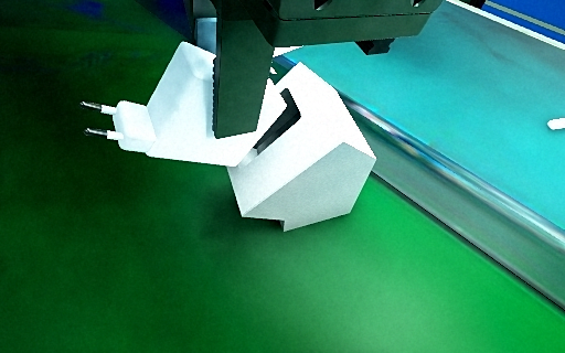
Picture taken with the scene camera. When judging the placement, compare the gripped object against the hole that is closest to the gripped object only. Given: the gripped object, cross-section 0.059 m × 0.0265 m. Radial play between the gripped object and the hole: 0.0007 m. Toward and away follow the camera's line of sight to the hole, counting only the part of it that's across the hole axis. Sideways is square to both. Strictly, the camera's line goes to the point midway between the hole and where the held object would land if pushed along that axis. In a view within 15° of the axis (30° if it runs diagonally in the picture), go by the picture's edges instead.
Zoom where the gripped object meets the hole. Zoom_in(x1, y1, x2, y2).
zoom_in(60, 0, 350, 290)
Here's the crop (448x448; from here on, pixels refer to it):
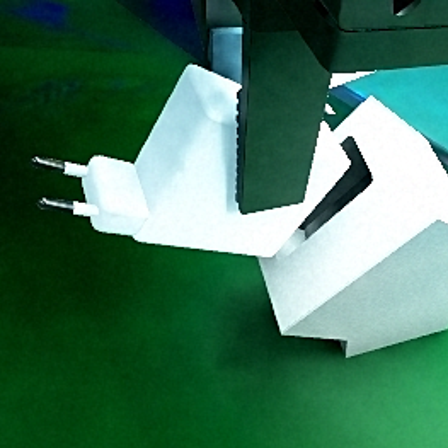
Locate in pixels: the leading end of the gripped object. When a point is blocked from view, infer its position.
(299, 193)
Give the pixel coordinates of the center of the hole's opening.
(313, 200)
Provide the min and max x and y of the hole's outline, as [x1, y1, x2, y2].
[262, 132, 375, 263]
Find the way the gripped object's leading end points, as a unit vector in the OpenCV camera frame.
[0.67, 0.07, 0.74]
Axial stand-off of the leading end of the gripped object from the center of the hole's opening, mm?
9 mm
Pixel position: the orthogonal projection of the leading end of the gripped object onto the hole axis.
(299, 194)
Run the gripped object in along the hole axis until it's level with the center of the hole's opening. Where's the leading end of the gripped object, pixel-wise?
(312, 199)
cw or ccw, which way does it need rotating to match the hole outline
cw
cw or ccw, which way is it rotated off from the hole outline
ccw
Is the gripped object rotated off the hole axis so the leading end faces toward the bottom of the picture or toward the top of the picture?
Up
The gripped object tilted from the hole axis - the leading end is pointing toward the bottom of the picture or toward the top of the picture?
Up
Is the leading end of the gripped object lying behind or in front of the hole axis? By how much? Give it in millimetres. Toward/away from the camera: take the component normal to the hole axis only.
Behind, 1 mm
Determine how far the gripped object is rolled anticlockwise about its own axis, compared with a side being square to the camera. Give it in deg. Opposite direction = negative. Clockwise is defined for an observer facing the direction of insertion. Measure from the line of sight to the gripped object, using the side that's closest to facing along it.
-36
